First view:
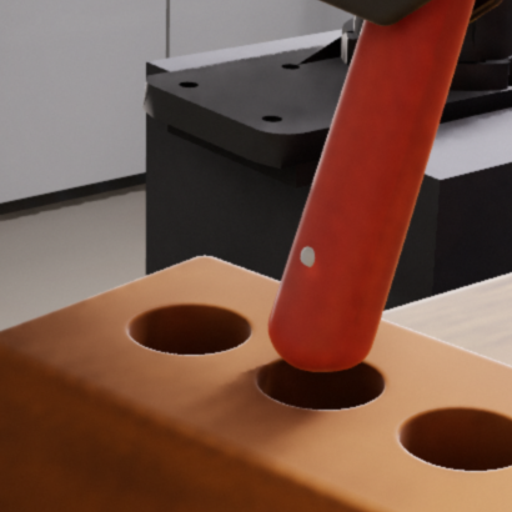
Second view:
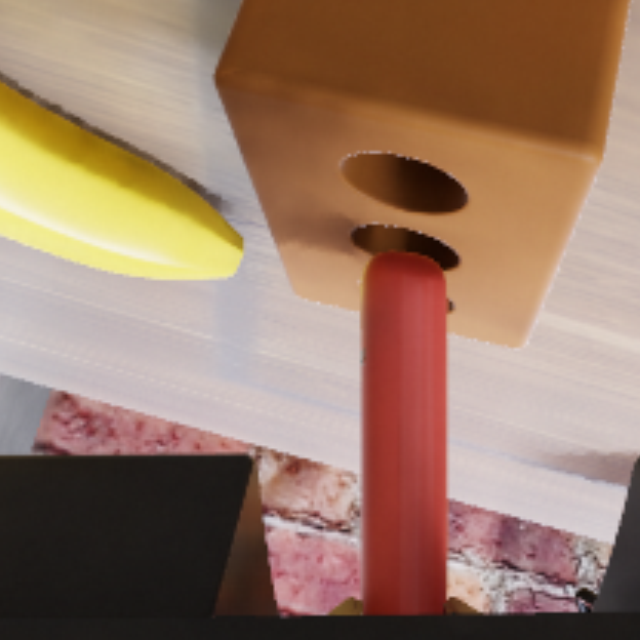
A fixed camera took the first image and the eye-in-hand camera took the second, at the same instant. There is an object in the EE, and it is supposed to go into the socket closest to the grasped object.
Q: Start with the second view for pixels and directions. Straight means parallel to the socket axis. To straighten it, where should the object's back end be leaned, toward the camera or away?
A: It should be leaned toward the camera.

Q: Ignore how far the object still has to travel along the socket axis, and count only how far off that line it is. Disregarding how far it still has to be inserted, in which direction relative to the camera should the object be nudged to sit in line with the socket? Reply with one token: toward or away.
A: away

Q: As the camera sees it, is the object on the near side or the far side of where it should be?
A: the near side

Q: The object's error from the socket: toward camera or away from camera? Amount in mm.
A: Toward camera, 2.4 mm.

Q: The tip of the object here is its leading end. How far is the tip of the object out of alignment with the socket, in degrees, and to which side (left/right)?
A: 10 degrees, left
